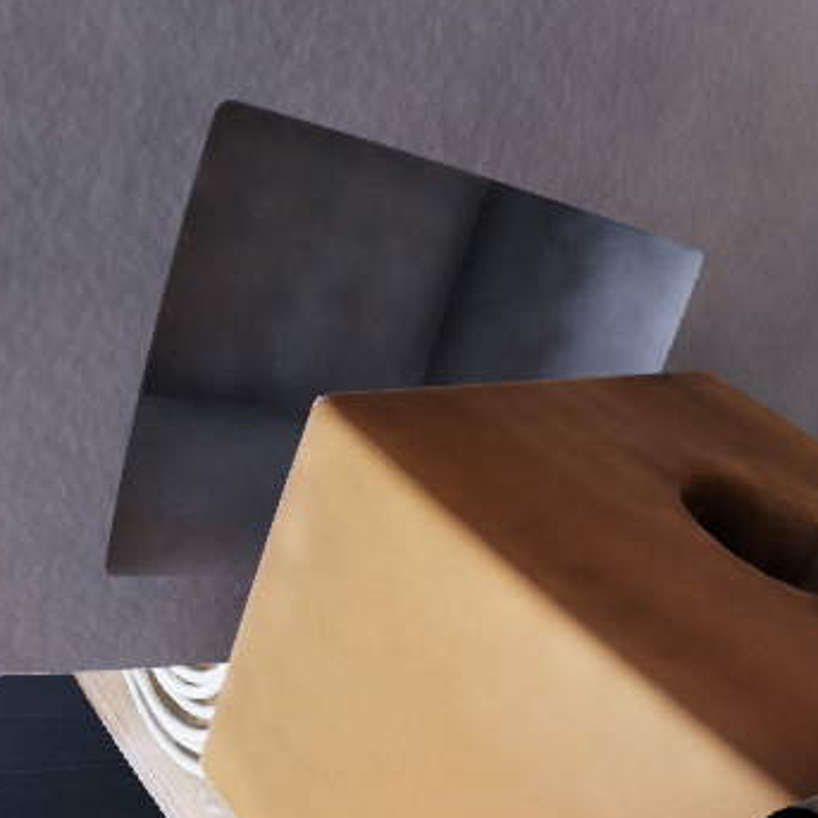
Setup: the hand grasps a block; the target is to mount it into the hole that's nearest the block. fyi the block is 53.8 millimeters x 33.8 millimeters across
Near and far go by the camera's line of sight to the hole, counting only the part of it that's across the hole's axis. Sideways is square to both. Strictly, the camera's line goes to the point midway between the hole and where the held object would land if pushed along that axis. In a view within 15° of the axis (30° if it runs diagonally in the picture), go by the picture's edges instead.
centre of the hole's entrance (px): [452, 389]
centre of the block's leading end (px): [487, 540]
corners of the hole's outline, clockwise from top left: [220, 96], [706, 253], [587, 554], [102, 576]
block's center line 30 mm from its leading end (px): [757, 763]
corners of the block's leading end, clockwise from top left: [304, 387], [706, 366], [575, 610], [188, 759]
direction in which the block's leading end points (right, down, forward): [-0.69, -0.49, 0.54]
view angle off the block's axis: 65°
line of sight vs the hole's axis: 44°
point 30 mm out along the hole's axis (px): [703, 560]
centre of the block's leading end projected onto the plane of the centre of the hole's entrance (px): [428, 490]
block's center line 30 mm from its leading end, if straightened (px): [749, 749]
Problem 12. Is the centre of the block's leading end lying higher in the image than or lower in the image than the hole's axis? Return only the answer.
lower
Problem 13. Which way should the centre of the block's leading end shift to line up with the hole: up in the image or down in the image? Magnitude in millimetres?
up, 8.7 mm
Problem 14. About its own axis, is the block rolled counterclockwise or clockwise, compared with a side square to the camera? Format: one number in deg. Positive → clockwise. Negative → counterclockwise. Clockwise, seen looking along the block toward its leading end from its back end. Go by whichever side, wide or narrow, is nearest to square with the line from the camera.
-33
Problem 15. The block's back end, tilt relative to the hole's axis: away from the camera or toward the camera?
away
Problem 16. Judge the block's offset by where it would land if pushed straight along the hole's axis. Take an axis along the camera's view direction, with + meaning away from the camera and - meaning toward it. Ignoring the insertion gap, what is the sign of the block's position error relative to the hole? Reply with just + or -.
+
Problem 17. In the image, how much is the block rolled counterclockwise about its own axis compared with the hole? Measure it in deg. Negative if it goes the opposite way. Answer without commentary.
3
